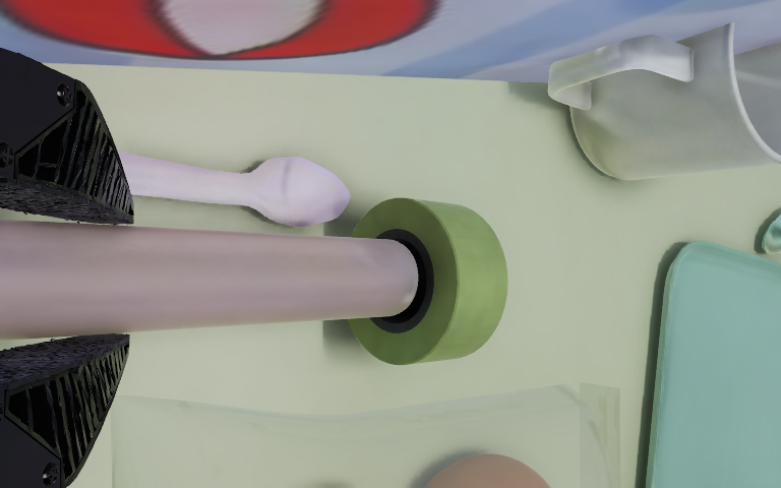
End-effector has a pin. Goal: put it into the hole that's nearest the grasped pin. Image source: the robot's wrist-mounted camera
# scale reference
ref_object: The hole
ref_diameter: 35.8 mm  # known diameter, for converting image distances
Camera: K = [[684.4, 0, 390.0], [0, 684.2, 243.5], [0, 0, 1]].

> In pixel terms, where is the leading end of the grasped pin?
(392, 277)
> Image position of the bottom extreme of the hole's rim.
(394, 324)
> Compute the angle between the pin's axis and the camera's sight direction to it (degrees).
44.0°
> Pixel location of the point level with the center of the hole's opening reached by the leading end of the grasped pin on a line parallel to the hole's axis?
(405, 277)
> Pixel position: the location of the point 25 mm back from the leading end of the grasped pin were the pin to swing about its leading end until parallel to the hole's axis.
(343, 277)
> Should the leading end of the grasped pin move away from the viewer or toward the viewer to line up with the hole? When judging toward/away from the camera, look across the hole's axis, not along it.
away
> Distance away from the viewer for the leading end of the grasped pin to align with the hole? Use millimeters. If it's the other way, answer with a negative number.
6
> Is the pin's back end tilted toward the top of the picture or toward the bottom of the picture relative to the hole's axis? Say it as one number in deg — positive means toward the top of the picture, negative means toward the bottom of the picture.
-0.4
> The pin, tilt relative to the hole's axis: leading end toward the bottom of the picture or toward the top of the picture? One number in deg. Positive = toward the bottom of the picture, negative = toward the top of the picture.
-0.4
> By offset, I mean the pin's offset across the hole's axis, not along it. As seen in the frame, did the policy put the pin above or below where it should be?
Above
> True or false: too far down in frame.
False
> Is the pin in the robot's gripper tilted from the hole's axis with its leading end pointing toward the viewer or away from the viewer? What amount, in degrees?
away, 1.4°
